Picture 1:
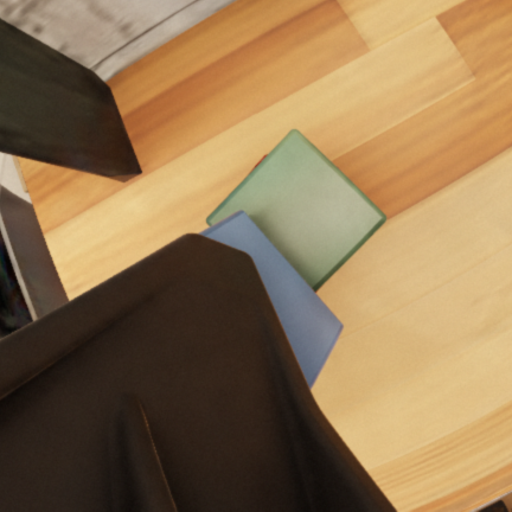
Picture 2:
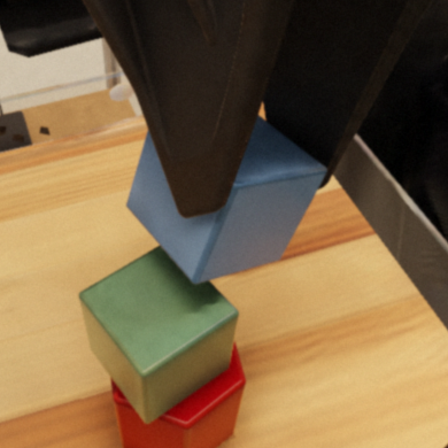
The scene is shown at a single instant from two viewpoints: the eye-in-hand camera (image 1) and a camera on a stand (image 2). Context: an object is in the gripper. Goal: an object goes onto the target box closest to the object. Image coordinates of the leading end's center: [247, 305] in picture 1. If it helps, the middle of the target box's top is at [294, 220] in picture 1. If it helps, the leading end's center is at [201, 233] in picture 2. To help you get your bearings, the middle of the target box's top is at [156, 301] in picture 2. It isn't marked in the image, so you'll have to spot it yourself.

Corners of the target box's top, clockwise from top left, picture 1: [293, 124], [390, 218], [292, 315], [201, 220]
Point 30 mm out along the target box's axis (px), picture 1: [277, 222]
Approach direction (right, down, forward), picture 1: [0.27, 0.10, 0.96]
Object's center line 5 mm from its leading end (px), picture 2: [208, 218]
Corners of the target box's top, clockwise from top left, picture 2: [75, 292], [169, 237], [242, 311], [142, 377]
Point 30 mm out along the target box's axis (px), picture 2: [154, 221]
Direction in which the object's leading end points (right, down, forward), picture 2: [-0.22, 0.74, 0.63]
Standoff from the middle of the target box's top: 6.7 mm
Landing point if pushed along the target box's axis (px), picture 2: [200, 250]
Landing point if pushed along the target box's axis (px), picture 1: [253, 299]
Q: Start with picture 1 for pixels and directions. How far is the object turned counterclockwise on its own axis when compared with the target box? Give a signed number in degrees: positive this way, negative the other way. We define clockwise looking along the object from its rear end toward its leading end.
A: -4.0
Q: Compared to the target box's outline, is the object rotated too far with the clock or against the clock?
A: with
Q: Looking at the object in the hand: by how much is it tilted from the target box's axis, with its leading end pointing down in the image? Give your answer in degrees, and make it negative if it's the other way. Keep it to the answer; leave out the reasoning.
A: -14.8
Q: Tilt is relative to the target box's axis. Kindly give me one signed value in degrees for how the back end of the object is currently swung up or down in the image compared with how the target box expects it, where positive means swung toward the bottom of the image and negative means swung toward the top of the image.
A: +14.8°
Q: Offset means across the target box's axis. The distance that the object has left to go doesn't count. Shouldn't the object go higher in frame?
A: Yes
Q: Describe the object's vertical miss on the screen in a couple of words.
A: Too far down
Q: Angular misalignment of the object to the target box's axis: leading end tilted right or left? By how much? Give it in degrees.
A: 13.9° right
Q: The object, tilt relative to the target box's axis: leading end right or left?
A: Right
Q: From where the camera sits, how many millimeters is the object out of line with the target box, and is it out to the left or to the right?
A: 8.9 mm, to the left
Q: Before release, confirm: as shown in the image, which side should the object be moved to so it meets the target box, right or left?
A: Right
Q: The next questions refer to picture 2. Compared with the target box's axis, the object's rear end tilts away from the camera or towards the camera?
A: Away
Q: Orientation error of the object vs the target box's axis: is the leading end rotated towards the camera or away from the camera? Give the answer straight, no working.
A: Towards
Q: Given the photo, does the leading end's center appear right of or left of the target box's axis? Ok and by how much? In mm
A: 10.6 mm right
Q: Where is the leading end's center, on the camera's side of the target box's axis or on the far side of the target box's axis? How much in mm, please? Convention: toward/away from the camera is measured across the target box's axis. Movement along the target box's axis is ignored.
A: 16.3 mm to the far side
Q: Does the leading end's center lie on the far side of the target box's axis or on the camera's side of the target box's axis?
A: Far side
